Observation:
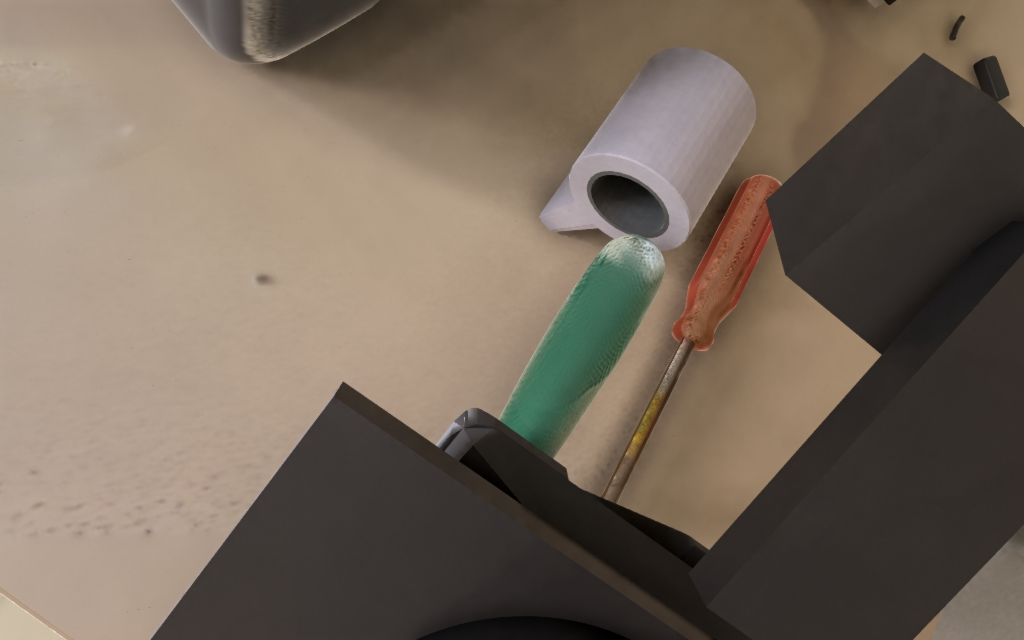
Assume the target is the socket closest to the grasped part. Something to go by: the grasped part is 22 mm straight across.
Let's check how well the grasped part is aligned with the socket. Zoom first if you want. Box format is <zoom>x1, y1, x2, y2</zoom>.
<zoom>460, 110, 810, 460</zoom>
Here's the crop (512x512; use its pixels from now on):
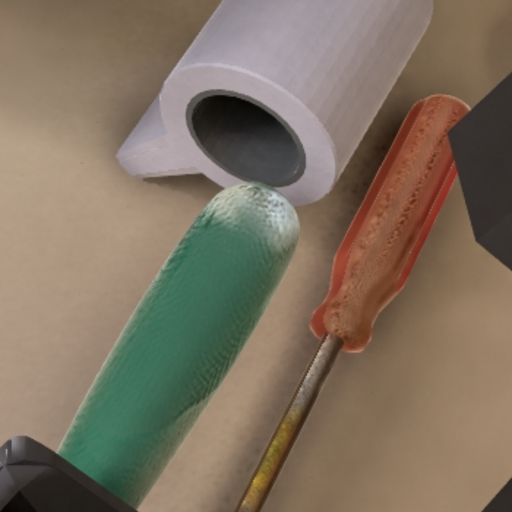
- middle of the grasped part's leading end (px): (272, 194)
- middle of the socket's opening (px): (244, 140)
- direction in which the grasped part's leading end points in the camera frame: [0.53, -0.80, 0.30]
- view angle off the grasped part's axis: 62°
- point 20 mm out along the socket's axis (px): (198, 211)
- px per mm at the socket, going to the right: 4.8
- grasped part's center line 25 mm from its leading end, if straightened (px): (214, 288)
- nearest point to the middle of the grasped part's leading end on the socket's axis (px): (227, 167)
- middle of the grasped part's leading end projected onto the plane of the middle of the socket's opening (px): (289, 167)

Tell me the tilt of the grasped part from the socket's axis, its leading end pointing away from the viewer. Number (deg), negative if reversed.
-4

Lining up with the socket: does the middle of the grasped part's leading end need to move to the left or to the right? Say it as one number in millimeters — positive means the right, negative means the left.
-10.8

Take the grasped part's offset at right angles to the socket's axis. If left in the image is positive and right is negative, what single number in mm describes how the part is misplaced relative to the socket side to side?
-10.8 mm
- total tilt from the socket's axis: 4°
